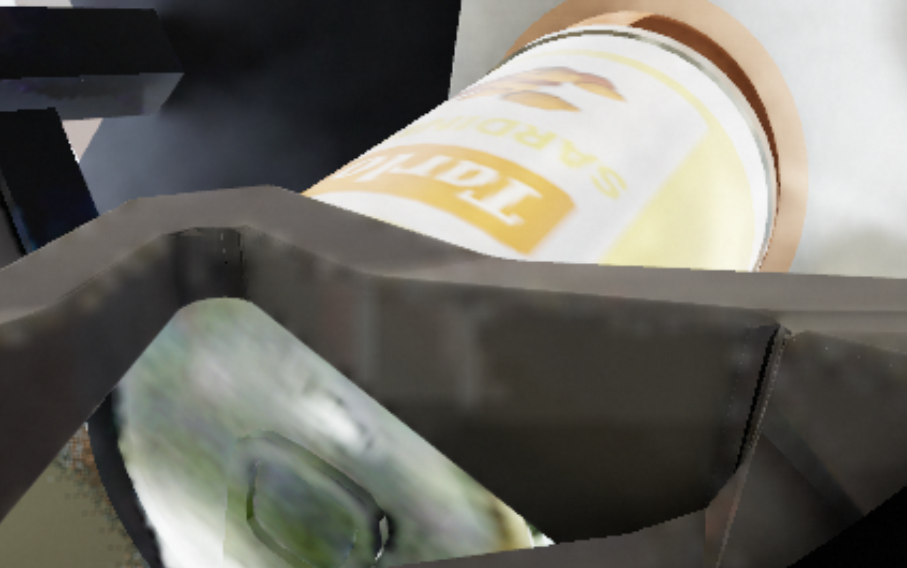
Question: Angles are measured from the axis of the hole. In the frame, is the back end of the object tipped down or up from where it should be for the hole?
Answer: down

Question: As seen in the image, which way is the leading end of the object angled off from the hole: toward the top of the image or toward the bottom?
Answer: top

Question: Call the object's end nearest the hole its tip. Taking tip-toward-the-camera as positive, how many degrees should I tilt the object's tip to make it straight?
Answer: 10 degrees

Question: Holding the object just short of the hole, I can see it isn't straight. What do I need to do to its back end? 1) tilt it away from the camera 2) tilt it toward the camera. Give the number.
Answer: 1

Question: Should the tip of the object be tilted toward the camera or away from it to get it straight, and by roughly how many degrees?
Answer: Toward the camera, 10°

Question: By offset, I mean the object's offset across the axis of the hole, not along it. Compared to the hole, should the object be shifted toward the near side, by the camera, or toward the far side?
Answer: Toward the far side, 4 mm.

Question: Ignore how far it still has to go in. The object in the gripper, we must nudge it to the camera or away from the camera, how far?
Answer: Away from the camera, 4 mm.
